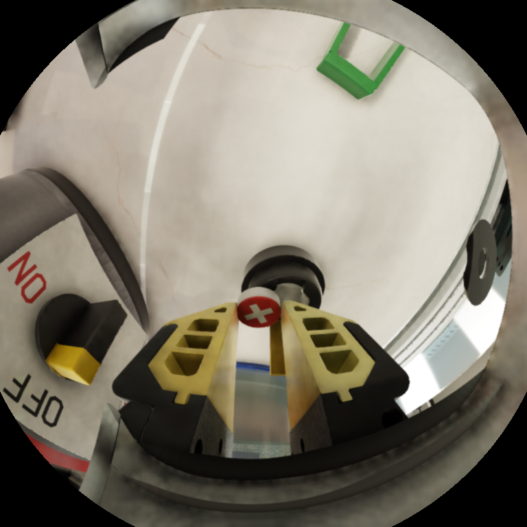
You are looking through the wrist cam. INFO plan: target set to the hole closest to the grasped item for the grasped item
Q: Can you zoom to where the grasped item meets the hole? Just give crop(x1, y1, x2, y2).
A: crop(160, 210, 340, 390)
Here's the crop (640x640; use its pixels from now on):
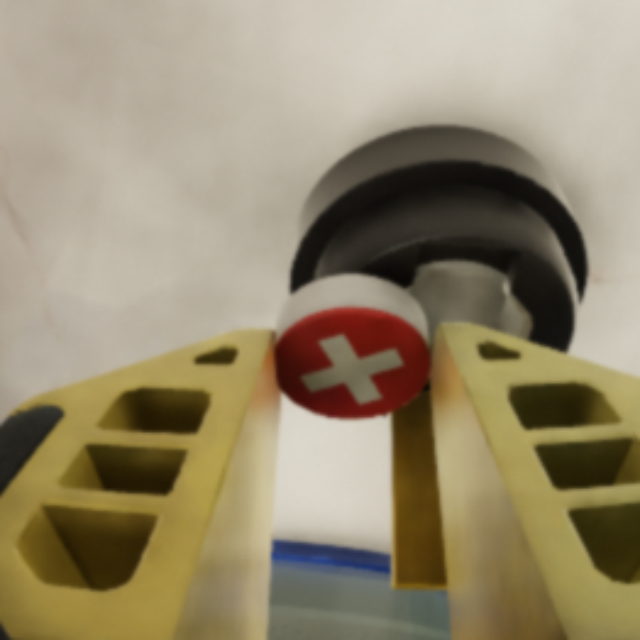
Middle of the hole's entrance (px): (450, 333)
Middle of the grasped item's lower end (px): (350, 331)
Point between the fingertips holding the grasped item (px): (351, 349)
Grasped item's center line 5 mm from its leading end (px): (351, 355)
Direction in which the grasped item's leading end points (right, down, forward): [-0.03, -0.54, 0.84]
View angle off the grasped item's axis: 44°
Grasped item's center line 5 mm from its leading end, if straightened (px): (351, 354)
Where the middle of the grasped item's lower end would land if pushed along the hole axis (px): (350, 307)
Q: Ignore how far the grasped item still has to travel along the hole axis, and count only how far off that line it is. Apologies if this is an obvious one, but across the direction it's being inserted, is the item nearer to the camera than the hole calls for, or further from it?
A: nearer
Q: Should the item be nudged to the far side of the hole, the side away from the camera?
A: Yes
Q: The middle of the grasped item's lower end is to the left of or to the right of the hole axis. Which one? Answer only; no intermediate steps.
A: Left
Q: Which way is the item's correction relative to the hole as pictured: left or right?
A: Right
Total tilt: 2°
